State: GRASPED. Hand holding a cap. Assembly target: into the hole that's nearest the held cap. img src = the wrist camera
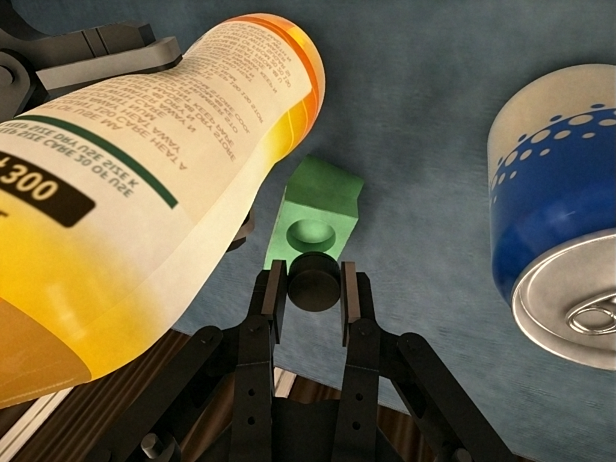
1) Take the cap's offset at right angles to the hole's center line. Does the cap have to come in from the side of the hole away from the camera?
Yes
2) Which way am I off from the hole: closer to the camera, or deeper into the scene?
Deeper into the scene.
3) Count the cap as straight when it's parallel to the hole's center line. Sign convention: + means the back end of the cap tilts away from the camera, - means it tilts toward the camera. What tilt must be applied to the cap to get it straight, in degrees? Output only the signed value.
+14.8
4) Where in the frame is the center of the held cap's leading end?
[314, 272]
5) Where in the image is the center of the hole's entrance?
[311, 237]
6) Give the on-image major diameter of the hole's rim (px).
50 px
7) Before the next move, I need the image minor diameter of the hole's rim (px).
36 px
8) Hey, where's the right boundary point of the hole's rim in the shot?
[336, 238]
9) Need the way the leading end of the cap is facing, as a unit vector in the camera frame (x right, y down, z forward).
[0.02, -0.47, 0.88]
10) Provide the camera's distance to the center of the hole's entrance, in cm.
20.9 cm
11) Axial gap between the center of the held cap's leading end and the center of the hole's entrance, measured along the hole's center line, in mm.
26.9 mm
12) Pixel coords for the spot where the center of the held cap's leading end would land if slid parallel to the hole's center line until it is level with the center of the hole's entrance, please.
[316, 239]
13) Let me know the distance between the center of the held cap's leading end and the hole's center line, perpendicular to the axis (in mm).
3.6 mm
